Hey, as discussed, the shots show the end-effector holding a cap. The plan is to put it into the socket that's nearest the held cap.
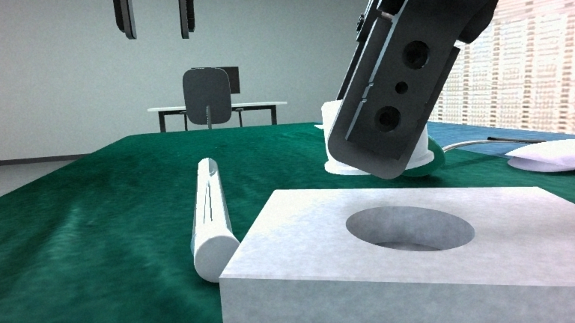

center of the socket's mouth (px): [406, 224]
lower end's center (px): [377, 162]
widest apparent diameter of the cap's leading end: 109 px
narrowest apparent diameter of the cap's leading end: 20 px
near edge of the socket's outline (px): [409, 250]
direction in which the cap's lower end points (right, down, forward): [0.15, 0.98, 0.15]
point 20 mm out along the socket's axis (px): [407, 158]
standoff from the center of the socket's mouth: 16 mm
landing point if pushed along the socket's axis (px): [377, 209]
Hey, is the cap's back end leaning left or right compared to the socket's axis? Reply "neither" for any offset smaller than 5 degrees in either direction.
left
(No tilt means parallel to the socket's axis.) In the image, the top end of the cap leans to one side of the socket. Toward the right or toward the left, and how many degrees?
Toward the left, 6.1°
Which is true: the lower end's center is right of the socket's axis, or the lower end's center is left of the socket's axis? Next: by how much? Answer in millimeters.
left, 9 mm
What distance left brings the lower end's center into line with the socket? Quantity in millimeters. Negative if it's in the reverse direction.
-9
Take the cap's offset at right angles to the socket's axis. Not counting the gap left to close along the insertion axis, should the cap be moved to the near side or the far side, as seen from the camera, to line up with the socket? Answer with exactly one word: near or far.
near
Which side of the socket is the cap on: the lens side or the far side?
the far side
